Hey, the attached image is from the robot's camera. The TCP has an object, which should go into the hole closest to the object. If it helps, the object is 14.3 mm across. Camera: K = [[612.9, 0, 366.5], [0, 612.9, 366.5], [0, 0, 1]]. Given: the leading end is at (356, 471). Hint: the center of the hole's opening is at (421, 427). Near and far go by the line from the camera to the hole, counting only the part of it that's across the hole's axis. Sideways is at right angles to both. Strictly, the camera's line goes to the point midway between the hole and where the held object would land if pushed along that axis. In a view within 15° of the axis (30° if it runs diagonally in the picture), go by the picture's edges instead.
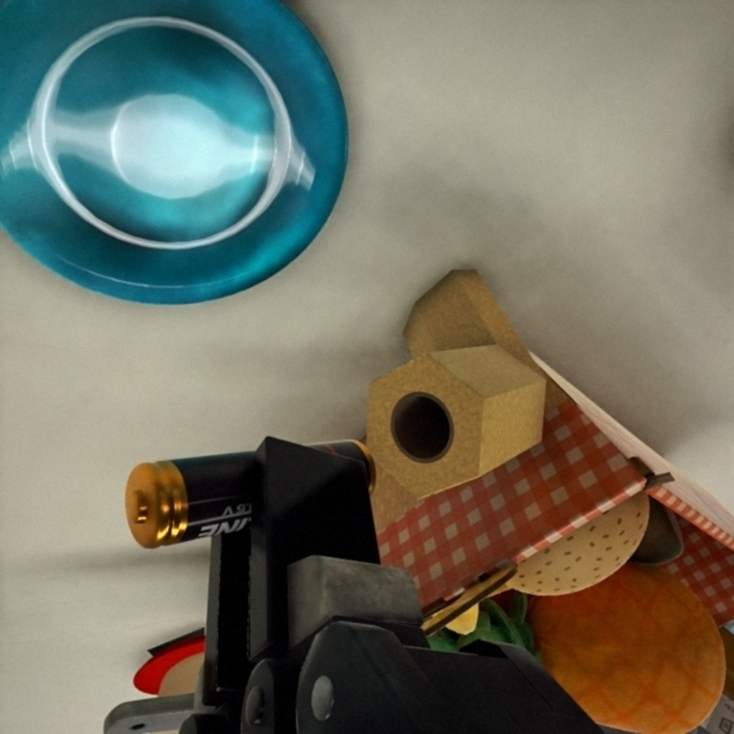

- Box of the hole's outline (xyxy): [394, 396, 449, 458]
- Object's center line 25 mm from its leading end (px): (261, 487)
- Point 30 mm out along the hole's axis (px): (361, 447)
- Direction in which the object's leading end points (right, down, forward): [0.72, 0.00, 0.70]
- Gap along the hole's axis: 37 mm
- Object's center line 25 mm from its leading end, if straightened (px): (281, 500)
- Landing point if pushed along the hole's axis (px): (431, 441)
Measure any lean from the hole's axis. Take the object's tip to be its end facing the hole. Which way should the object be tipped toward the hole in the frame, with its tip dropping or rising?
rising
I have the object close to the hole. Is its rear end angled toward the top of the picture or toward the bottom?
Top
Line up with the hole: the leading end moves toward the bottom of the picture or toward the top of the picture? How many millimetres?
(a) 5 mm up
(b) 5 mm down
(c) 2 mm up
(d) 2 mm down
a
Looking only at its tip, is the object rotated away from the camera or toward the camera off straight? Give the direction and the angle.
Toward the camera, 10.8°
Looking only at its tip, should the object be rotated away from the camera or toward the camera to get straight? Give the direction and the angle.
Away from the camera, 10.8°
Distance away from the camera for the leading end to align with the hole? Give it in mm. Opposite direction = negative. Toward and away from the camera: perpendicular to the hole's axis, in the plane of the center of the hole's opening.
1
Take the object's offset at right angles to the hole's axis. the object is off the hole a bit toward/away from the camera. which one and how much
toward, 1 mm
